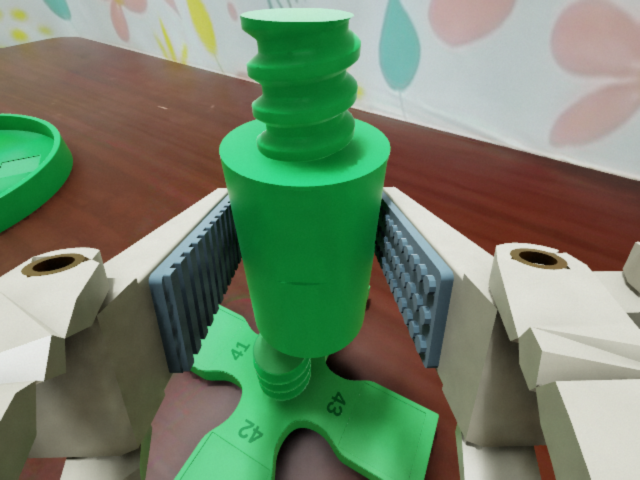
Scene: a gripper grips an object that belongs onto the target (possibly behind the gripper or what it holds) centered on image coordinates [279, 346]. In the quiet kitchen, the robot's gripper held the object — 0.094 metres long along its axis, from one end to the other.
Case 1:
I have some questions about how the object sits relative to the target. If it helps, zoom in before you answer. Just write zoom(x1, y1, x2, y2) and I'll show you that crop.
zoom(100, 110, 440, 450)
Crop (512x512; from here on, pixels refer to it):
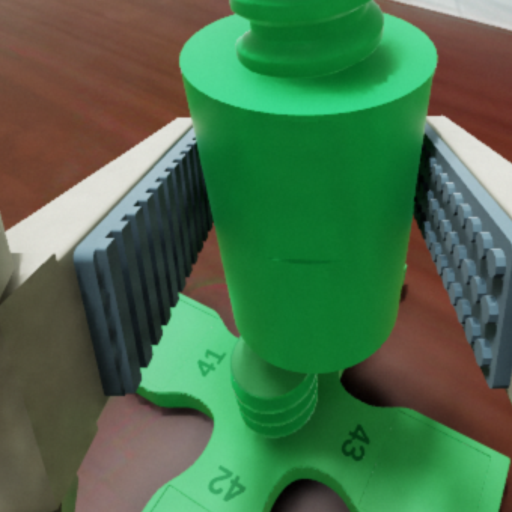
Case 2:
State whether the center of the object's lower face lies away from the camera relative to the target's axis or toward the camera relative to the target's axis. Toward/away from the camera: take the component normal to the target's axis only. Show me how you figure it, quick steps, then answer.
Bottom at [316, 297], target at [271, 356]
Gap along the axis ≈ 14.1 mm
Pushed straight on, it lands at [316, 326]
Its miss has a component of 24.8 px away from the camera
Scale that way ≈ 3.37 px/mm
Offset = 24.8 / 3.37 = 7.4 mm
Answer: away
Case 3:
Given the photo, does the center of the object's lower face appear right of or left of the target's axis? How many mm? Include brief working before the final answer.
Bottom at [316, 297], target at [271, 356]
Gap along the axis ≈ 14.1 mm
Pushed straight on, it lands at [316, 326]
Its miss has a component of 48.2 px right
Scale that way ≈ 3.72 px/mm
Offset = 48.2 / 3.72 = 13.0 mm
Answer: 13.0 mm right
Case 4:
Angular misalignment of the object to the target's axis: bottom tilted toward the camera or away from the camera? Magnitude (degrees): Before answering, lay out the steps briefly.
If it were straight, the object would be seen about 34° from end-on
It's seen about 37° from end-on
Its rear end leans 37 - 34 = 3° away from the camera, so its bottom points toward the camera
Answer: 3° toward
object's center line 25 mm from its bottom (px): [314, 228]
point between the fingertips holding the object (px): [312, 165]
